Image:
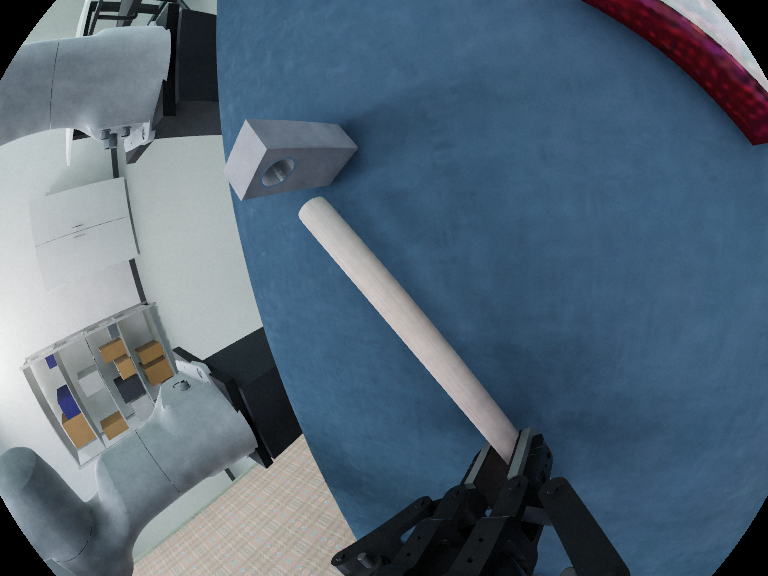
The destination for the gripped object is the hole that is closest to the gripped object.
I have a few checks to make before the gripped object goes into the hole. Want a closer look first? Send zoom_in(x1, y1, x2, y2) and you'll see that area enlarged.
zoom_in(220, 100, 390, 270)
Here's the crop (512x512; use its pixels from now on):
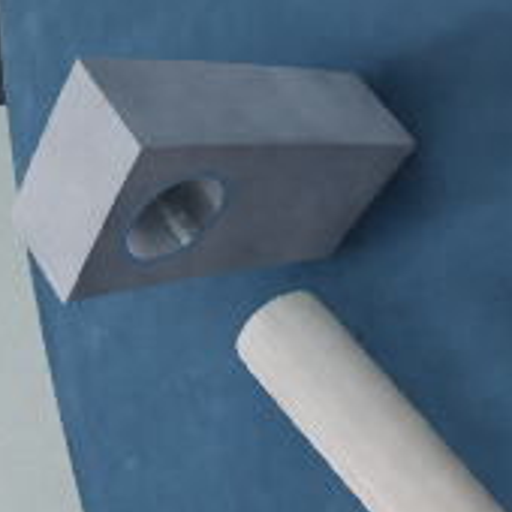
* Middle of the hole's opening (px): (175, 219)
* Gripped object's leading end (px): (269, 317)
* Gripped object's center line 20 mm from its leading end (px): (349, 415)
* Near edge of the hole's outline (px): (157, 195)
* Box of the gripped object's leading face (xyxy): [232, 285, 305, 348]
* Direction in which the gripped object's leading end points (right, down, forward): [-0.64, -0.77, -0.02]
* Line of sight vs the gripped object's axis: 70°
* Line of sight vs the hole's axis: 58°
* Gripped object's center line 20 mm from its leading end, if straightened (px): (343, 418)
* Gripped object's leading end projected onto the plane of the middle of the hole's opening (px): (203, 227)
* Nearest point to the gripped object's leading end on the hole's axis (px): (242, 312)
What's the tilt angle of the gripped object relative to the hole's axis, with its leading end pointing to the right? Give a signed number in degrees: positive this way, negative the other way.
-3
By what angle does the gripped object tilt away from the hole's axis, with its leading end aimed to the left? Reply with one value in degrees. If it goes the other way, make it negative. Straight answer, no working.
3
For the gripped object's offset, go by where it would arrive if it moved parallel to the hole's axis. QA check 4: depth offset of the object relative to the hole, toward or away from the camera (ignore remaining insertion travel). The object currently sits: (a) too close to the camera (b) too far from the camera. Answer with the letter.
b
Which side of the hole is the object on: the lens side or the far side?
the far side
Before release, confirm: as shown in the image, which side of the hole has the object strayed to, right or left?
Right
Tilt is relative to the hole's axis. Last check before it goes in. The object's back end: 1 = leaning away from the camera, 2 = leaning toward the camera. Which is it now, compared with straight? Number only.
1
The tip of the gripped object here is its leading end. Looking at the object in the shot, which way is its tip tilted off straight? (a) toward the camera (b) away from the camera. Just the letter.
a
